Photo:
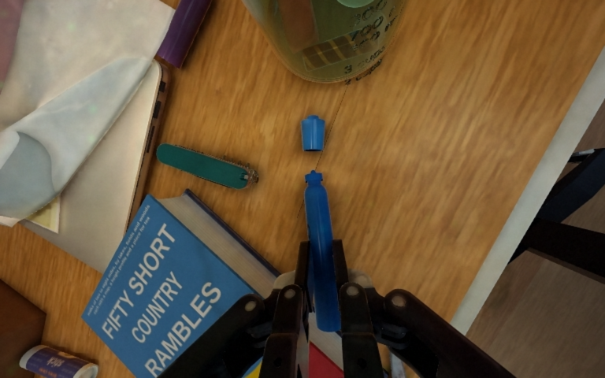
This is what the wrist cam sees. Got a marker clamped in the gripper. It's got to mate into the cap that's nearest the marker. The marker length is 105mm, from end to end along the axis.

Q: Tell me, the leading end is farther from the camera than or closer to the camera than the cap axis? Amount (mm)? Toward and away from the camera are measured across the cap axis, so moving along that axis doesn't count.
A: Hard to tell from this view: somewhere between 18.0 mm closer and 10.0 mm farther. A closer look or another angle would help.
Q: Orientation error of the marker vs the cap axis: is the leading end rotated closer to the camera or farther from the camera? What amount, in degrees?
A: Farther, 11°
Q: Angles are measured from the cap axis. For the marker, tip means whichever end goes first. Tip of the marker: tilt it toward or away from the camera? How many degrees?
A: Toward, 11°
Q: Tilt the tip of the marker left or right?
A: Right
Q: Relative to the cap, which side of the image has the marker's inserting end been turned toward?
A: Left
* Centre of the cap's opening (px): [312, 150]
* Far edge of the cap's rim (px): [312, 151]
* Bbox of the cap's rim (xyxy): [303, 149, 322, 151]
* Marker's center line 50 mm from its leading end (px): [320, 240]
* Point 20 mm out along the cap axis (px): [312, 176]
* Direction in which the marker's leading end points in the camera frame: [-0.11, -0.99, 0.11]
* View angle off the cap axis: 84°
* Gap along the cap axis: 14.8 mm
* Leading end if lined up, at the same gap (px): [312, 170]
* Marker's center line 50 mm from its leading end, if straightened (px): [312, 237]
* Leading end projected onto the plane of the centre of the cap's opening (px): [312, 149]
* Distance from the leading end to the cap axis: 7.7 mm
